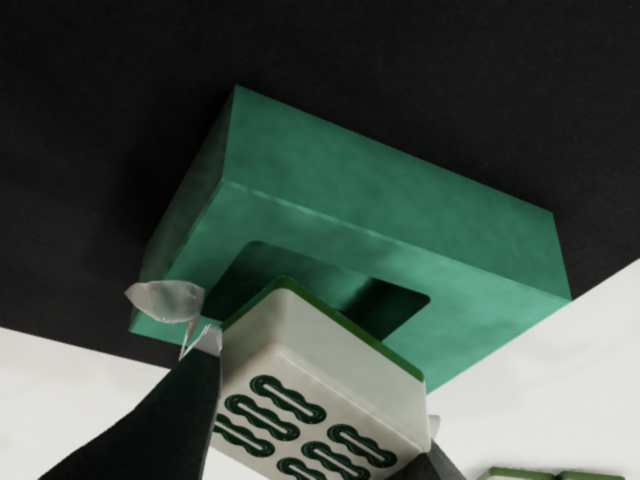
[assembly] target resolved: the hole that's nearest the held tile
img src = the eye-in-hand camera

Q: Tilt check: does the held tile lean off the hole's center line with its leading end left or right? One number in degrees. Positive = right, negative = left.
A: +1

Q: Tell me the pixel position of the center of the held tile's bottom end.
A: [309, 361]

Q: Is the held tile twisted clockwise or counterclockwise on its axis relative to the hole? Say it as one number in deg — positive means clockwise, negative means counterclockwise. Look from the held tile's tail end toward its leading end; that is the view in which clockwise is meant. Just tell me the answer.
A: +14

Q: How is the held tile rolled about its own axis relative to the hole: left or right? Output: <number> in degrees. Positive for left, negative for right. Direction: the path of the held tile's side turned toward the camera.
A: -14

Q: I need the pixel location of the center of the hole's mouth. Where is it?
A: [311, 306]

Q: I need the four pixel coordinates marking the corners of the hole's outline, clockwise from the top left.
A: [250, 237], [435, 297], [359, 359], [193, 313]

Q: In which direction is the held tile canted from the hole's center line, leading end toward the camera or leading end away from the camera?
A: away

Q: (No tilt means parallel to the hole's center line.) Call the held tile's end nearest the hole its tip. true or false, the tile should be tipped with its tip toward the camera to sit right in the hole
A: true

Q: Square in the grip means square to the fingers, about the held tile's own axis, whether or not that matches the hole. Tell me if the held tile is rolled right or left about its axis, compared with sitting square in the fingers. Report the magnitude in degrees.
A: right, 13°

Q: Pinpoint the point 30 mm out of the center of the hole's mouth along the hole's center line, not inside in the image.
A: [306, 432]

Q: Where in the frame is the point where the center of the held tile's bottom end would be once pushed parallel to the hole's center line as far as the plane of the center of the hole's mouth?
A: [310, 322]

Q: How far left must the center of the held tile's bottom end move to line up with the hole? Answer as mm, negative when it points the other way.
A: -0.1

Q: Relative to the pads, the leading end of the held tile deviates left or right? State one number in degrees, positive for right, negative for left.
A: 0

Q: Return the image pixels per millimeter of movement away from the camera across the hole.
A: 2.3

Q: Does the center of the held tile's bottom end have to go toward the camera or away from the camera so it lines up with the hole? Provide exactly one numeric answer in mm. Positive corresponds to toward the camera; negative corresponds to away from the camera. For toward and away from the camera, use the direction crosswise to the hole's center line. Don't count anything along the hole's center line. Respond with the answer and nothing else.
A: +7.4

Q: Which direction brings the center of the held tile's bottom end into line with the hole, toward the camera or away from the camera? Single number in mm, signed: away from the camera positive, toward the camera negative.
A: -7.4

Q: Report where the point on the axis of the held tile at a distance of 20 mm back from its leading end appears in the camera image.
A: [303, 433]

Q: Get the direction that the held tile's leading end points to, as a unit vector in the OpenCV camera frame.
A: [0.04, -0.60, 0.80]
